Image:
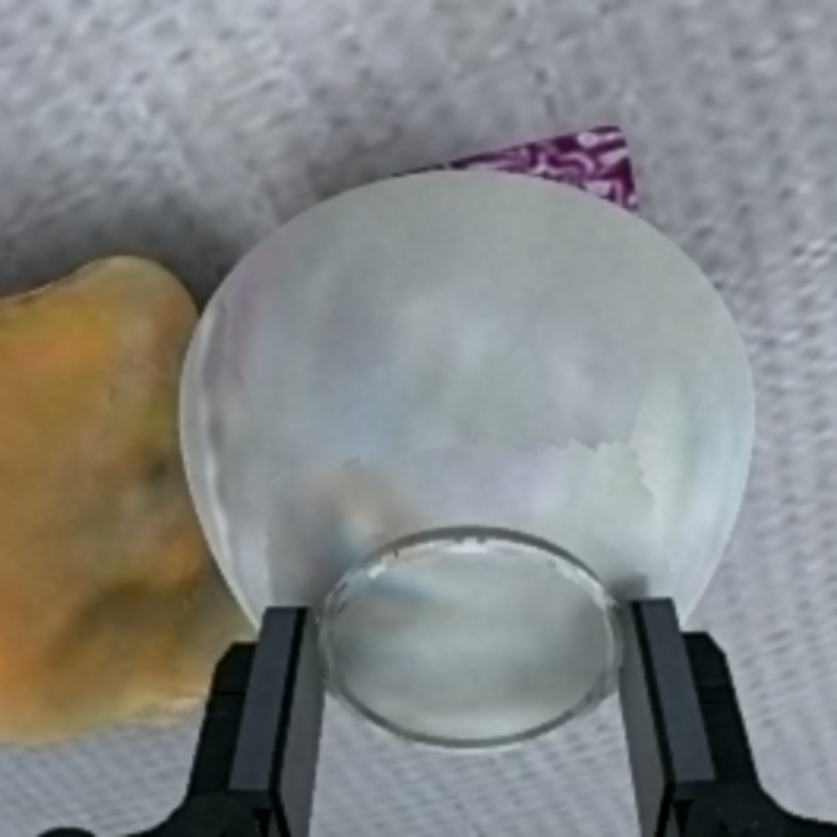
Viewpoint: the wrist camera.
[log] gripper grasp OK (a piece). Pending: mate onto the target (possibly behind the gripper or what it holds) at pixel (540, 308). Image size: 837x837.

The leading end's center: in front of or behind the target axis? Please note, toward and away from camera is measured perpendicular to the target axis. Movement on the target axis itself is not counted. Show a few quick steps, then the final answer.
Leading end at (467, 441), target at (540, 308)
Gap along the axis ≈ 62.6 mm
Pushed straight on, it lands at (465, 296)
Its miss has a component of 18.0 px toward the viewer
Scale that way ≈ 3.49 px/mm
Offset = 18.0 / 3.49 = 5.2 mm
=> in front
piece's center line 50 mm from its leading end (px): (469, 613)
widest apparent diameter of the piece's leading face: 574 px
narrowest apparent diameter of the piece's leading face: 470 px
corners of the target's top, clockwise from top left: (379, 178), (623, 122), (677, 423), (469, 466)
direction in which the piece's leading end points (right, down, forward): [0.00, -0.56, 0.83]
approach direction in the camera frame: [0.01, -0.58, 0.81]
